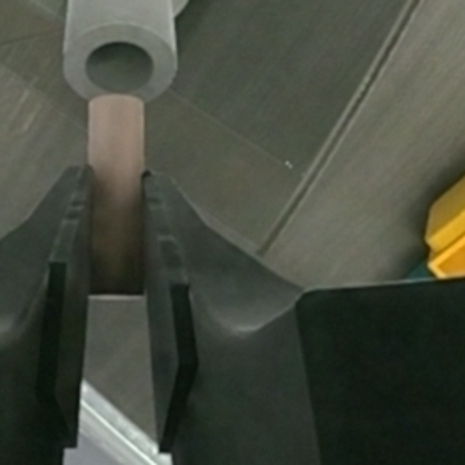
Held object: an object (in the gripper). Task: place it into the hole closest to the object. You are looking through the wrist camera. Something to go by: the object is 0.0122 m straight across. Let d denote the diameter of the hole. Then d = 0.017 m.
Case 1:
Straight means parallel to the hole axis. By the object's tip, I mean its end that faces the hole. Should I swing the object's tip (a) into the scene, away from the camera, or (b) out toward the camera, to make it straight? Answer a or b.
a
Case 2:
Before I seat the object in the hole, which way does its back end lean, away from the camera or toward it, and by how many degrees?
Away from the camera, by 25 degrees.
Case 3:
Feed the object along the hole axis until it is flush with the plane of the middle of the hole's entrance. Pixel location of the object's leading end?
(116, 66)
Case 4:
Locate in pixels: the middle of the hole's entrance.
(119, 67)
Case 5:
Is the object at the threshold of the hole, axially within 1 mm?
no
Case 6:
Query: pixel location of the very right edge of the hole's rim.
(154, 68)
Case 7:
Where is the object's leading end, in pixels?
(116, 103)
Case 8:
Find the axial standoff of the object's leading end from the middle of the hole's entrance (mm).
13 mm
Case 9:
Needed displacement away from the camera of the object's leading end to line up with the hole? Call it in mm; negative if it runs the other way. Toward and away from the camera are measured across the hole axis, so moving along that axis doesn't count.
1
